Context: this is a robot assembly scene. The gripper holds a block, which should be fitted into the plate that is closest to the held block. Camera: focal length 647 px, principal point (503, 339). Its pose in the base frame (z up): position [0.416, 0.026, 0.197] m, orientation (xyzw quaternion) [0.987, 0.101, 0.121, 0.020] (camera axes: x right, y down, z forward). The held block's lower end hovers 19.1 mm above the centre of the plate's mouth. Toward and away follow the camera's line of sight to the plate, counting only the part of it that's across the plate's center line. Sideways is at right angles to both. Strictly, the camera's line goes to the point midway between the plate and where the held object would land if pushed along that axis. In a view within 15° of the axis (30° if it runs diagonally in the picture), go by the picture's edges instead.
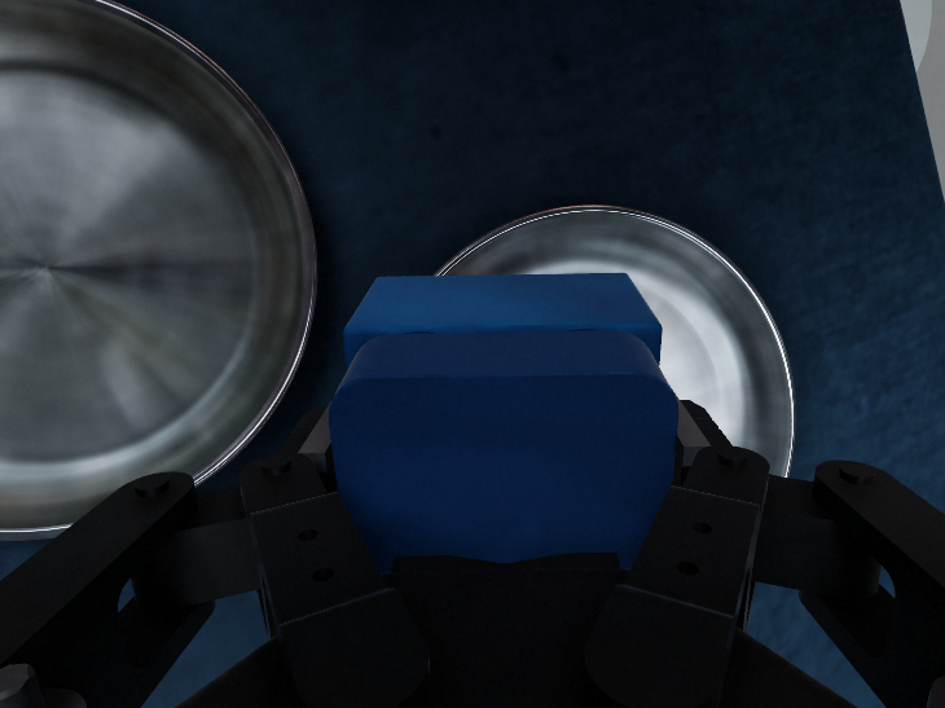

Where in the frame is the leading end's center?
(503, 389)

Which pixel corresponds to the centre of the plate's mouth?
(598, 436)

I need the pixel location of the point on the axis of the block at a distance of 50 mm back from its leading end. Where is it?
(505, 505)

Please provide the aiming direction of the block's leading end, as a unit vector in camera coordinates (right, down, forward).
[0.00, -0.37, 0.93]

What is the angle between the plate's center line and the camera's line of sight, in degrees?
25°

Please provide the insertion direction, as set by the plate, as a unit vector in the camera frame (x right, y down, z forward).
[-0.24, -0.06, 0.97]

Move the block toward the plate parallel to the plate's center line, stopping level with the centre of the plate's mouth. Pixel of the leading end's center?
(488, 379)

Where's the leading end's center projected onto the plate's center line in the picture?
(624, 451)

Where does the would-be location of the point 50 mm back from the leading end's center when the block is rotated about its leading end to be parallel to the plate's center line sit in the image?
(567, 426)

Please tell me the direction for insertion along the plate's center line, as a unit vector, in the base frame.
[0.00, 0.00, -1.00]

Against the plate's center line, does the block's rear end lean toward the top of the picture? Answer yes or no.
no

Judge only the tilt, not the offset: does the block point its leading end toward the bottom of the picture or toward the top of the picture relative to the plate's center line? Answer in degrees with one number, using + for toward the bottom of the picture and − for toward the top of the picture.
-22

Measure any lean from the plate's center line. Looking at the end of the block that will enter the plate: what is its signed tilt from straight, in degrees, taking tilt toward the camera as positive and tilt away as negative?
-2°

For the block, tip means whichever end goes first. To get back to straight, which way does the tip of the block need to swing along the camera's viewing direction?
Toward the camera

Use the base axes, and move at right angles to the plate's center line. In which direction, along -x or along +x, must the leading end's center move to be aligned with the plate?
+x

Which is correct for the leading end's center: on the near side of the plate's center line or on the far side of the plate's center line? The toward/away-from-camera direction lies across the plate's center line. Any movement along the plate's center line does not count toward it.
near side

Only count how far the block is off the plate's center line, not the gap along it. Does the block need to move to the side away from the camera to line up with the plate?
Yes

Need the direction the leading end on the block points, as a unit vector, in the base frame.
[0.15, 0.35, -0.93]
